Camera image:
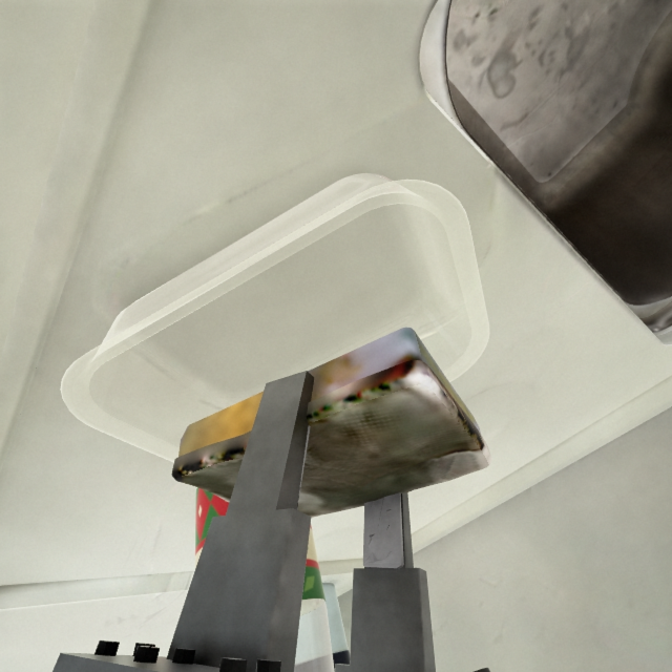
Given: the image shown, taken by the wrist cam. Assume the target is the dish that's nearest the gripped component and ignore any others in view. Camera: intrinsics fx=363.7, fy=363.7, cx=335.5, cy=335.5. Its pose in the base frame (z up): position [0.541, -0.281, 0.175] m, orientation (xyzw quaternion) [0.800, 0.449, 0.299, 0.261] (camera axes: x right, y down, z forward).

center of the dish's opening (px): (303, 375)
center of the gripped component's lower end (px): (333, 419)
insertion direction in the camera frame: [-0.24, -0.69, 0.68]
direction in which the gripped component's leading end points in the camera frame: [-0.05, -0.71, 0.70]
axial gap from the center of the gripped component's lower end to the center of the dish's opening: 36 mm
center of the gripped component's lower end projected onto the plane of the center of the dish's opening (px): (314, 351)
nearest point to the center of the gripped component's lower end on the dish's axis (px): (320, 443)

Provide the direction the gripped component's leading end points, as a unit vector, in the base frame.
[0.07, 0.18, -0.98]

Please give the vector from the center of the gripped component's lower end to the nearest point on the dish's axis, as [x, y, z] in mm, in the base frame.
[11.3, -11.9, 0.0]

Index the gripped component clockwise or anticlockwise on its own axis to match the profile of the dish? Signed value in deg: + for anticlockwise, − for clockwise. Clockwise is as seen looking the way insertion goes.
-6

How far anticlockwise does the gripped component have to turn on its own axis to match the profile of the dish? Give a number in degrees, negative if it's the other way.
-6

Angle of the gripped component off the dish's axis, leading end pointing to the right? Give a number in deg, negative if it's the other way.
11

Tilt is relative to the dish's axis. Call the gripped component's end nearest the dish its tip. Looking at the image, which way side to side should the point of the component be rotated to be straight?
Left

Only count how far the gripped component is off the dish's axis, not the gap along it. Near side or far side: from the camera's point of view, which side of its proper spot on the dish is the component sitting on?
Near side

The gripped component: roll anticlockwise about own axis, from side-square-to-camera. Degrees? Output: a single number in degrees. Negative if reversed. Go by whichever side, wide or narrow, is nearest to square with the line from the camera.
30

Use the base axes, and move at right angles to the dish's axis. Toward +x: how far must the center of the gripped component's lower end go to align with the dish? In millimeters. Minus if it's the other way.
11
